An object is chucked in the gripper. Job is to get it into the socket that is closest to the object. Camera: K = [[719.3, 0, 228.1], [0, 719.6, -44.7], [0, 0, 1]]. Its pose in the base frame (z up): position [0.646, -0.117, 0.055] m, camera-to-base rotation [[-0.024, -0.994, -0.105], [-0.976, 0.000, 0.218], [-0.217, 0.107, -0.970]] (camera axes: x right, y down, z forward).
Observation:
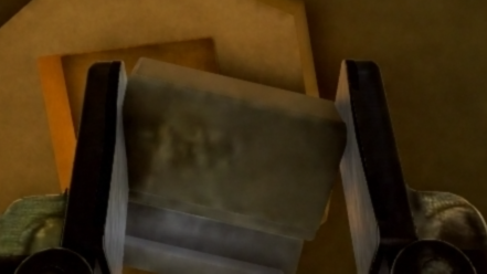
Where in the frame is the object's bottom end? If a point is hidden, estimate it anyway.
(215,171)

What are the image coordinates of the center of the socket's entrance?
(137,136)

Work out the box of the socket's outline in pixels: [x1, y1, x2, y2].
[36, 35, 243, 229]

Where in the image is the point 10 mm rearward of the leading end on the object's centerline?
(215,190)

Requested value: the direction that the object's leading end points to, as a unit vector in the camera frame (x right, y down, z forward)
[-0.01, -0.07, 1.00]

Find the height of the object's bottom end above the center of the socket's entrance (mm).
10.4

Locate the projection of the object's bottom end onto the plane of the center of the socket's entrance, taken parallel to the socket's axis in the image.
(226,153)

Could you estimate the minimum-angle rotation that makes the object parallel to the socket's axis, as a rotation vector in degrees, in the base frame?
[-13, -2, 0]

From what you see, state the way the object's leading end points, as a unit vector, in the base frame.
[-0.03, 0.23, -0.97]

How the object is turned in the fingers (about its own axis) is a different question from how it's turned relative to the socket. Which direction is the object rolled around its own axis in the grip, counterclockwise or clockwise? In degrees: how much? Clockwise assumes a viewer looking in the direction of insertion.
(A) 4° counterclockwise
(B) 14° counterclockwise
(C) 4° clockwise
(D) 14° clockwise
D

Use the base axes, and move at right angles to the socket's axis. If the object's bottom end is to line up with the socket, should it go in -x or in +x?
+x

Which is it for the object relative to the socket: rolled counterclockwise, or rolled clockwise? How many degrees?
23° clockwise

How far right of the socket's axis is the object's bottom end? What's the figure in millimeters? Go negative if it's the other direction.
21.2

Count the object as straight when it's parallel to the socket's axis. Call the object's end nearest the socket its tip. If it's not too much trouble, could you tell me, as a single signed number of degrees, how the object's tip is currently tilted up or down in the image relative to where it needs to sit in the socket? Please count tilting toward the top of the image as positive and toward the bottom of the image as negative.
-2°

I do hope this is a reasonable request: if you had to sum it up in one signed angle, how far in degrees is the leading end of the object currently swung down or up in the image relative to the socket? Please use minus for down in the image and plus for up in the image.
-2°

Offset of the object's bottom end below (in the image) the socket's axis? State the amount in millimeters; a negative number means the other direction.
2.5

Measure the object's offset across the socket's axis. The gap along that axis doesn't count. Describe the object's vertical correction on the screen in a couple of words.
Move it up

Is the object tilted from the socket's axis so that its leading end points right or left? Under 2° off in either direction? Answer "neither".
left

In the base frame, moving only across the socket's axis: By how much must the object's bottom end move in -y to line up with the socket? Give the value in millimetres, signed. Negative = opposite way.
-21.2

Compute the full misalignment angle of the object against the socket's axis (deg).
13
